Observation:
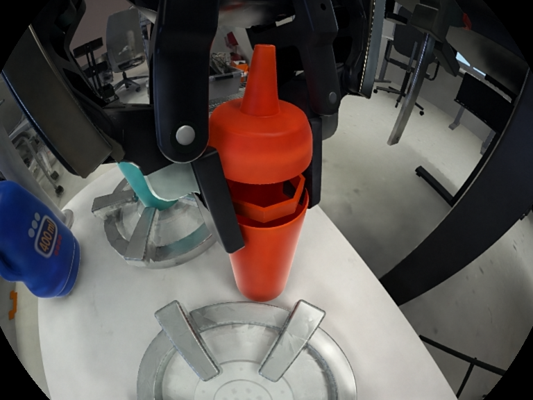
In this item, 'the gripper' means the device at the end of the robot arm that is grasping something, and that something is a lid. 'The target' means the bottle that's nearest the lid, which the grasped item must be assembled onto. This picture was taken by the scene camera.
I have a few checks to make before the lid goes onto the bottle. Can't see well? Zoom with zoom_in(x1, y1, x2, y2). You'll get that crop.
zoom_in(140, 0, 430, 290)
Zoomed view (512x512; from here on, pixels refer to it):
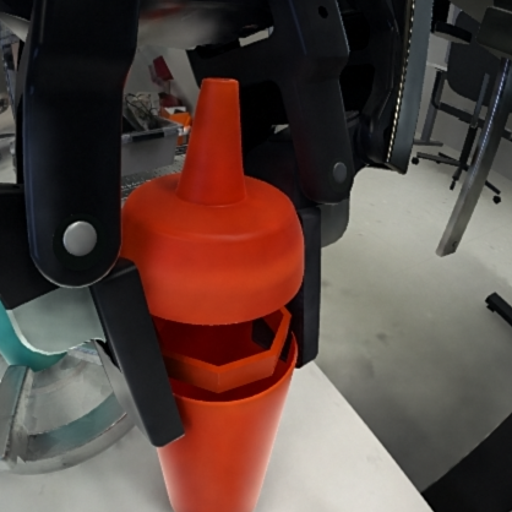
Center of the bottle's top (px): [217, 314]
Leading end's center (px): [207, 260]
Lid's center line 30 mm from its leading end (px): [215, 94]
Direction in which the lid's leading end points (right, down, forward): [-0.06, 0.65, 0.76]
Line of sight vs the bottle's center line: 47.1°
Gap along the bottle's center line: 10.8 mm
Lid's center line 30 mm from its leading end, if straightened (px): [209, 94]
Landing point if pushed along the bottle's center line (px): [207, 304]
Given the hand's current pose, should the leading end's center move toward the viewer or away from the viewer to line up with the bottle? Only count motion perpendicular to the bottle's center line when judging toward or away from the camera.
Toward
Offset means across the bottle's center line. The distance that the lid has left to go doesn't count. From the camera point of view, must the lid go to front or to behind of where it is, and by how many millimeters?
To front, 2.9 mm
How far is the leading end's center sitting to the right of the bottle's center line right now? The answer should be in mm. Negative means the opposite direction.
-2.2
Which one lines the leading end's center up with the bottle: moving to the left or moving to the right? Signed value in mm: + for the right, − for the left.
+2.2
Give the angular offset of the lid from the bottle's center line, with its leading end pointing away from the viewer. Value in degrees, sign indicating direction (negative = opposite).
+0.3
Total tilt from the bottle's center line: 1.9°
